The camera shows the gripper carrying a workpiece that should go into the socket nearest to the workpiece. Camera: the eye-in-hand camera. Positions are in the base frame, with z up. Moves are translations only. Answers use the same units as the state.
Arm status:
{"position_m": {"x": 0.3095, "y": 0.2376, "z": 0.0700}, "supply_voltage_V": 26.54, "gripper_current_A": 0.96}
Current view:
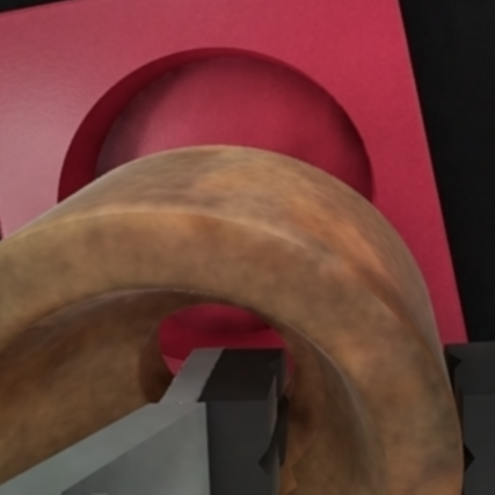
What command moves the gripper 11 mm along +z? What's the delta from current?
{"x": 0.0000, "y": 0.0000, "z": 0.0110}

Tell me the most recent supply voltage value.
26.54 V
